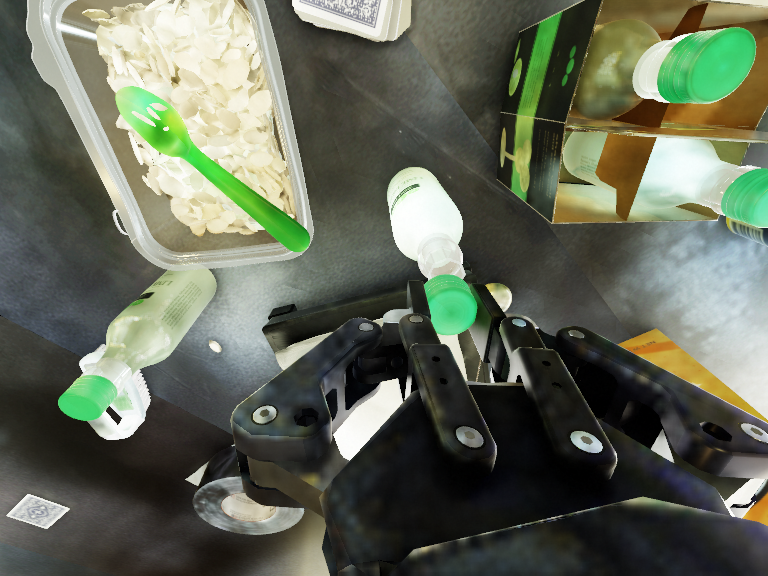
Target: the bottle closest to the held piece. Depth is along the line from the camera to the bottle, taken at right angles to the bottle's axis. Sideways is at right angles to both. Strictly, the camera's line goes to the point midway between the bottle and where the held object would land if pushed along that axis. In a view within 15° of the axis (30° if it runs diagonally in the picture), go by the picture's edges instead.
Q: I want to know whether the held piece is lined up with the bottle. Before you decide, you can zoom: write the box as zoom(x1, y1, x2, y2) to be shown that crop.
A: zoom(360, 210, 480, 330)
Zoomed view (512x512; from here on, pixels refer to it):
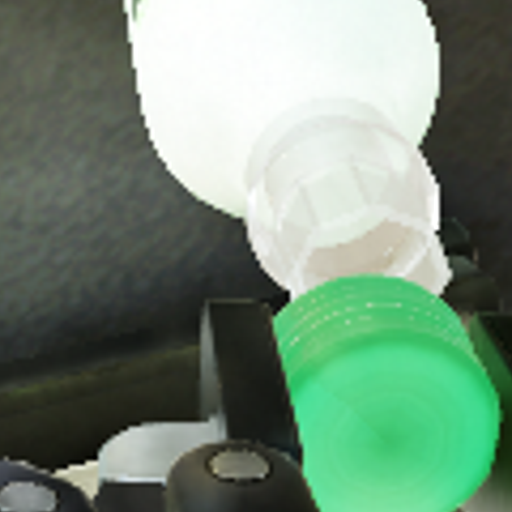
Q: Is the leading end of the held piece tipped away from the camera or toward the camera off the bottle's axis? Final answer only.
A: Away
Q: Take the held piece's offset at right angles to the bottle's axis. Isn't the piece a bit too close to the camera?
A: No
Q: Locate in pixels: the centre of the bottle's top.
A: (368, 278)
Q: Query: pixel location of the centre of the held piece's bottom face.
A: (358, 368)
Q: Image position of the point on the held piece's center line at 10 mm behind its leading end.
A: (373, 407)
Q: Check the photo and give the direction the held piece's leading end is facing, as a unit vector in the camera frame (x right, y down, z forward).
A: [0.00, -0.41, 0.91]
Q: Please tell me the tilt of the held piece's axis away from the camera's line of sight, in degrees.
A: 27
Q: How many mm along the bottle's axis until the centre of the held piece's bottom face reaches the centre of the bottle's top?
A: 11.8 mm
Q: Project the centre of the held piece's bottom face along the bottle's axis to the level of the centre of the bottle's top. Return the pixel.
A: (340, 318)
